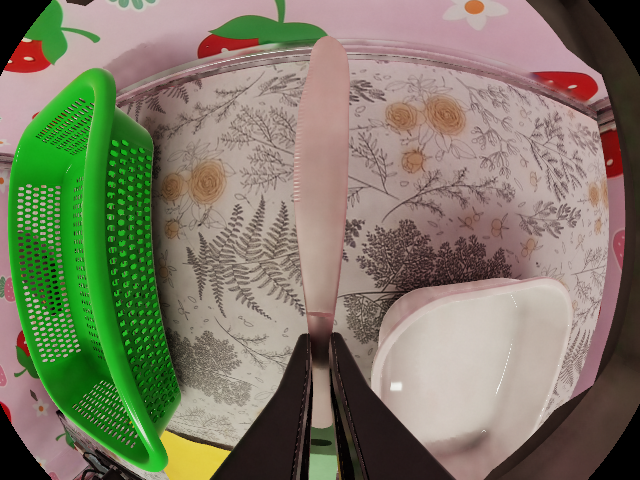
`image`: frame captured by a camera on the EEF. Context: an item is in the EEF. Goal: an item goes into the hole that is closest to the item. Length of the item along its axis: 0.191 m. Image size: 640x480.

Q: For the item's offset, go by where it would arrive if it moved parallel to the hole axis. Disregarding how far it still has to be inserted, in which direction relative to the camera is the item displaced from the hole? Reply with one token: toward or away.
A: toward
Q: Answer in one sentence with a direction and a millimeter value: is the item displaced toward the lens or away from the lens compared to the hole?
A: It is displaced 5.0 mm toward the lens.
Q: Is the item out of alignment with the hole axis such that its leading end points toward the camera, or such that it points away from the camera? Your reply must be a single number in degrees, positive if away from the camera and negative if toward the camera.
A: 17
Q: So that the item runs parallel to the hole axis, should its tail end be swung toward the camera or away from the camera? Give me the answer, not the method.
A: away
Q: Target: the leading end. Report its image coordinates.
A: (319, 427)
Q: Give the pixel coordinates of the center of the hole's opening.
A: (318, 442)
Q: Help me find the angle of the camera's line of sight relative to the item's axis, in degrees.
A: 26°
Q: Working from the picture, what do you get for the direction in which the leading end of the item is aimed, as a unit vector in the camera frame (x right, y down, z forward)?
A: [-0.01, 0.93, 0.36]
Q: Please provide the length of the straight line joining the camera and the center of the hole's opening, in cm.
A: 19.2 cm
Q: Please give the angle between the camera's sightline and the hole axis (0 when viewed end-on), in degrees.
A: 40°
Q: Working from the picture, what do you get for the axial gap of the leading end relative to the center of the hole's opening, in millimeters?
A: 22.4 mm
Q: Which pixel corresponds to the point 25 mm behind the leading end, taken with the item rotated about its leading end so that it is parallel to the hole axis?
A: (319, 399)
